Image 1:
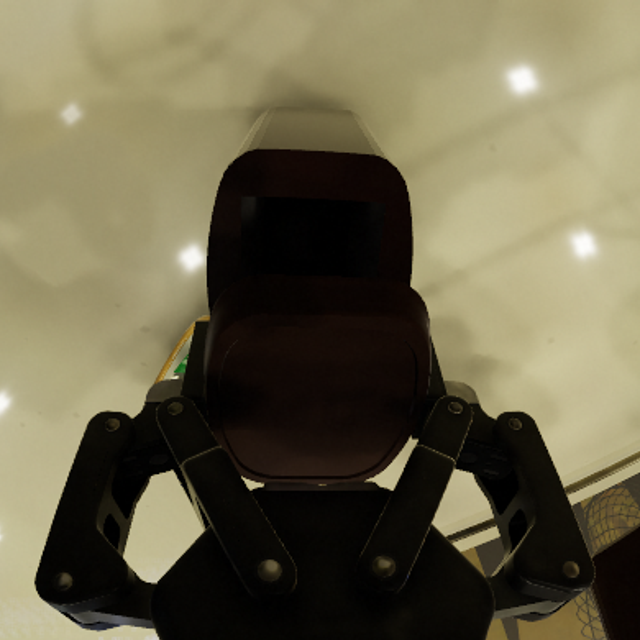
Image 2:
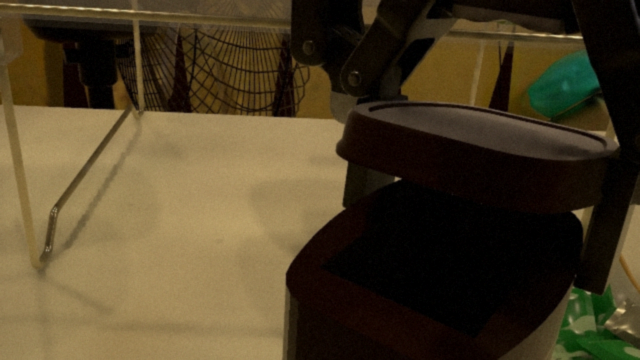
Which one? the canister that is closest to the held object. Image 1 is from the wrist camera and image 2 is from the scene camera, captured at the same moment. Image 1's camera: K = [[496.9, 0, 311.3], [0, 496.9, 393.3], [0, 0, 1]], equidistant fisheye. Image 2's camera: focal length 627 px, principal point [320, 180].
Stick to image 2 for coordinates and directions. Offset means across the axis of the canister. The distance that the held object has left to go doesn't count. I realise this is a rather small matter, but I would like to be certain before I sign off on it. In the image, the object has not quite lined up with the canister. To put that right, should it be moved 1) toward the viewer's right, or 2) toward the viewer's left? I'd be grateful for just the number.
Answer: 2
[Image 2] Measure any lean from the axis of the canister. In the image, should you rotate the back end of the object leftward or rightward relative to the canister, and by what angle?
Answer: Leftward, 2.6°
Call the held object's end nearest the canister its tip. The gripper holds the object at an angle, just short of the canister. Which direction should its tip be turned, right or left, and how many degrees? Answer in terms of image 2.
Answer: Right, 2.6 degrees
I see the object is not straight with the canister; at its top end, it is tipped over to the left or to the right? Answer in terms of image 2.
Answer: It is tipped to the right.
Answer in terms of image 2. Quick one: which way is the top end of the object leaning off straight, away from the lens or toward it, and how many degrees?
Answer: Away from the lens, 13.5°
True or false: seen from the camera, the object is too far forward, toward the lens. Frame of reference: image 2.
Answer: False
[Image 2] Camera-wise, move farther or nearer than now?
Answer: Nearer
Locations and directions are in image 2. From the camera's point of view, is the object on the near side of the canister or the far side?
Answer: The far side.
